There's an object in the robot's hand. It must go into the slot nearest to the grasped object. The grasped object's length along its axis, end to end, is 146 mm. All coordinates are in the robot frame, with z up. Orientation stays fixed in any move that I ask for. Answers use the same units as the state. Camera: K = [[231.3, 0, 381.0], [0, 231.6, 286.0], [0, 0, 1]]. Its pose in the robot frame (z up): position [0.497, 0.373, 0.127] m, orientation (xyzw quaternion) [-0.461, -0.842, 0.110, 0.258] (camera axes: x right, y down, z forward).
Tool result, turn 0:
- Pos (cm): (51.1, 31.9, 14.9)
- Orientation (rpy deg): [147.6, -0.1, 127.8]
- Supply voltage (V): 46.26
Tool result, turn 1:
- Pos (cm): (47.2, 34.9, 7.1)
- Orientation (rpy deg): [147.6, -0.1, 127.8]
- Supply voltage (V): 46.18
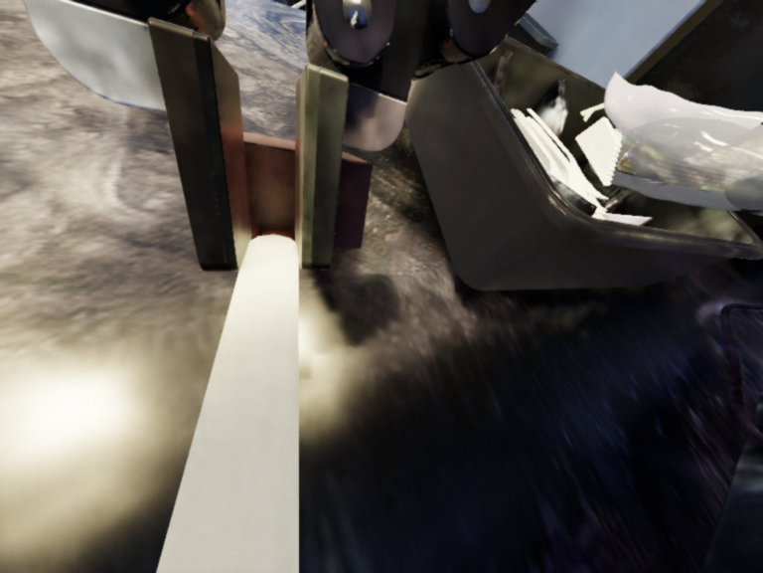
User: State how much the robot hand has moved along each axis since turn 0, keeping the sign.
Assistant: (-3.9, 3.0, -7.8)
